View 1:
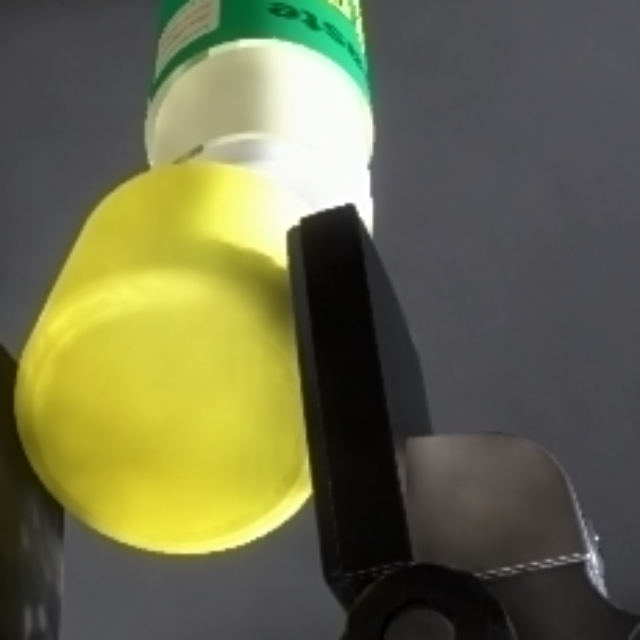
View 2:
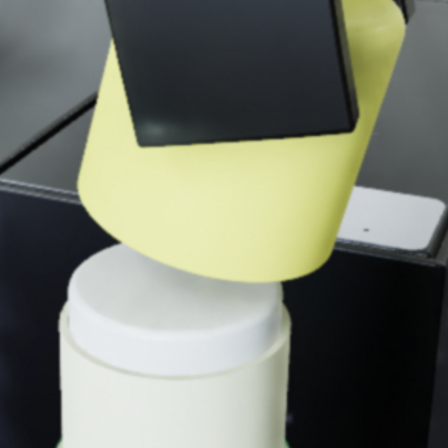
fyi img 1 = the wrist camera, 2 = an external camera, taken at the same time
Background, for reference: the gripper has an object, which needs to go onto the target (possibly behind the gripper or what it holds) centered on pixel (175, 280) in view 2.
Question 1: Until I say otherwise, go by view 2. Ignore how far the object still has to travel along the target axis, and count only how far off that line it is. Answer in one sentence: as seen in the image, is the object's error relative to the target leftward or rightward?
Its error is rightward.
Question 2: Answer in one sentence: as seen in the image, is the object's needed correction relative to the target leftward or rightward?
Its needed correction is leftward.
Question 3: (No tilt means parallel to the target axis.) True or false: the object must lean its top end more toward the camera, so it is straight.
False
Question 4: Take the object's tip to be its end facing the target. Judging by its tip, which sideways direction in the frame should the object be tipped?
Right
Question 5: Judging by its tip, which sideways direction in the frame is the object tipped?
Left
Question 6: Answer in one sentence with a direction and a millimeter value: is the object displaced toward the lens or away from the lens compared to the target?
It is displaced 4.6 mm away from the lens.
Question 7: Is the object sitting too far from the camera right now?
Yes
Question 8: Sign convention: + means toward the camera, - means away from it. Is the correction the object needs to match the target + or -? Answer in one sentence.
The correction is +.
